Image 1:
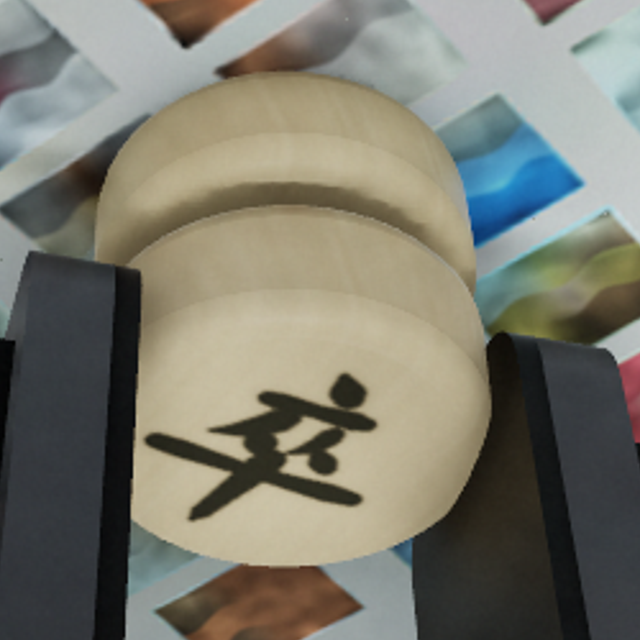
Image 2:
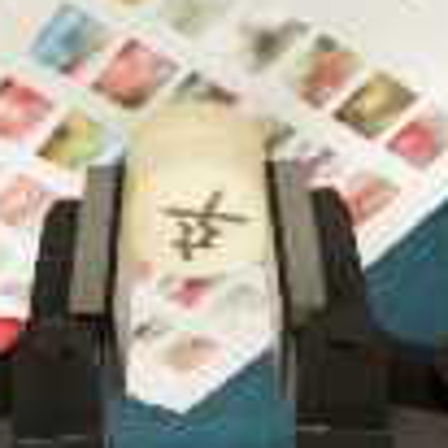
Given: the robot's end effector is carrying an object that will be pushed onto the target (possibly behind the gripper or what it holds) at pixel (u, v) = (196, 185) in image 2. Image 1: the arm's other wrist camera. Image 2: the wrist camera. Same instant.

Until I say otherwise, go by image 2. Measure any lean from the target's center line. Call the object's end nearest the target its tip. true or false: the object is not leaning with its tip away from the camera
false
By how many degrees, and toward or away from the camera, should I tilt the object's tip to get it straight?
5 degrees, toward the camera.
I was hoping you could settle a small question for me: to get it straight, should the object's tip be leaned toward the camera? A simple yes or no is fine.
Yes
